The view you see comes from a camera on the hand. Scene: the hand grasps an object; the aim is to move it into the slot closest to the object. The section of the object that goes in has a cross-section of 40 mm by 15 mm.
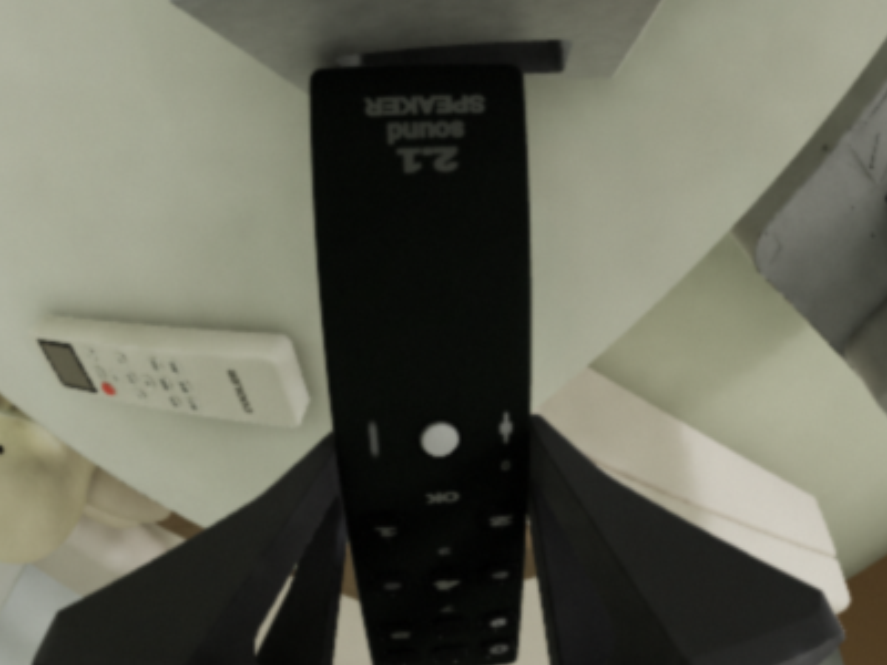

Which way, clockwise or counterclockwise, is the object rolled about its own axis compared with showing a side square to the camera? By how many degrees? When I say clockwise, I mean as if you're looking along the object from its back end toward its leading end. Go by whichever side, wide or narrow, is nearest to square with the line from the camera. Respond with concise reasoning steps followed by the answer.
Across its leading end, its midline runs from (314, 76) to (514, 71)
Square to the camera, that would run from (315, 77) to (515, 69)
So it's rolled about 4° clockwise
Answer: Clockwise, 4°
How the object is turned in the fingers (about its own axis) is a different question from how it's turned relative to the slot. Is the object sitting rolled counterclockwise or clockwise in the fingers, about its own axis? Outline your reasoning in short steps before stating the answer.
Across its leading end, its midline runs from (314, 76) to (514, 71)
Square in the fingers, that would run from (316, 78) to (516, 68)
So it's rolled about 6° clockwise
Answer: Clockwise
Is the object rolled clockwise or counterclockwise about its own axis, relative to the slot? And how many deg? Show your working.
Across its leading end, its midline runs from (314, 76) to (514, 71)
Matched to the slot, that would run from (320, 81) to (517, 65)
So it's rolled about 14° clockwise
Answer: Clockwise, 14°
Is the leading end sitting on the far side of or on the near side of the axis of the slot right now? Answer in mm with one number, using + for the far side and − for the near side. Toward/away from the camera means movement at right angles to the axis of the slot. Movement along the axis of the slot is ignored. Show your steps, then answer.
Leading end at (415, 71), slot at (456, 62)
Gap along the axis ≈ 1.5 mm
Pushed straight in, it lands at (415, 64)
Its miss has a component of 0.1 px to the far side
Scale that way ≈ 1.69 px/mm
Offset = 0.1 / 1.69 = 0.1 mm
Answer: 0.1
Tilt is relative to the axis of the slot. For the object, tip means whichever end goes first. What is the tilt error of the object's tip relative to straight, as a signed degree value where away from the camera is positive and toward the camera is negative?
-5°
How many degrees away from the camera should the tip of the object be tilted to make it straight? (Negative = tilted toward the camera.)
5°
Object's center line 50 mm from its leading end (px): (426, 324)
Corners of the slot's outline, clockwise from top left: (332, 57), (573, 39), (563, 72), (361, 85)
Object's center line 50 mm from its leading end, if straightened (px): (424, 329)
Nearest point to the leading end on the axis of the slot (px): (456, 69)
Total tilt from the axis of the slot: 5°
